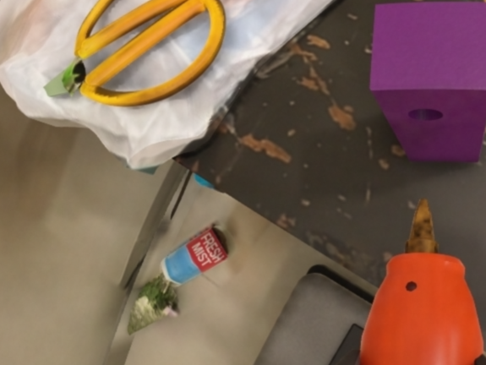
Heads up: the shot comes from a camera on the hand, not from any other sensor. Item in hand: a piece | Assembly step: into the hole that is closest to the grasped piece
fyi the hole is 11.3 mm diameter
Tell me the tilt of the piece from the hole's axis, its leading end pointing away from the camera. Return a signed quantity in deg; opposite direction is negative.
15
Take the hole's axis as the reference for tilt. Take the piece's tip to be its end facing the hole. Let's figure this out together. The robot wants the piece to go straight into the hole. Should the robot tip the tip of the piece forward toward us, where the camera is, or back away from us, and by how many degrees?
Forward toward us, 15 degrees.
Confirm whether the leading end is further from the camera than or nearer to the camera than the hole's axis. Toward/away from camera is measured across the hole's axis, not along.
Nearer
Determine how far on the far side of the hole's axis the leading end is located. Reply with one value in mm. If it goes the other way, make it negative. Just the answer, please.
-2
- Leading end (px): (423,200)
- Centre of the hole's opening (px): (425,114)
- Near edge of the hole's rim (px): (425,108)
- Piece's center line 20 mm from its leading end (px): (420,263)
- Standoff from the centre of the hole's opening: 28 mm
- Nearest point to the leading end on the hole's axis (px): (423,201)
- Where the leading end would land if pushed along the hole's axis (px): (425,112)
